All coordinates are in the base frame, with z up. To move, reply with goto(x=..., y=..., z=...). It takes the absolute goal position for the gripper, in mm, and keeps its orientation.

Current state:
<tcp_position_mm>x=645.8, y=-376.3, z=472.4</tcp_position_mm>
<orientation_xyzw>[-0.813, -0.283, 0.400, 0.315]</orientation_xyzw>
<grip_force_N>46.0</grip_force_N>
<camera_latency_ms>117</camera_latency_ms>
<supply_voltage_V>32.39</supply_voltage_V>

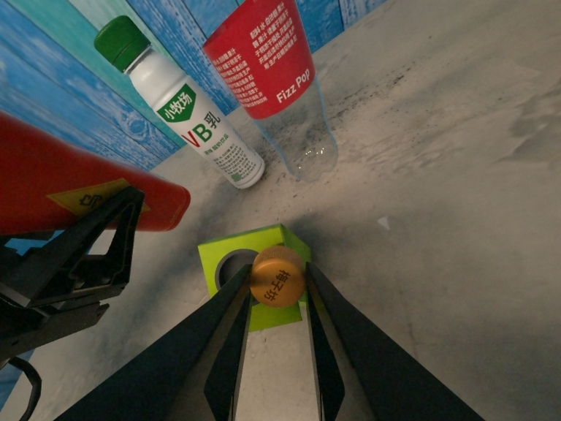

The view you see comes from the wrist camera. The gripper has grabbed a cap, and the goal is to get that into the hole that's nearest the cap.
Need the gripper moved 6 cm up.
goto(x=645.8, y=-376.3, z=532.4)
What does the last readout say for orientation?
[-0.813, -0.283, 0.400, 0.315]
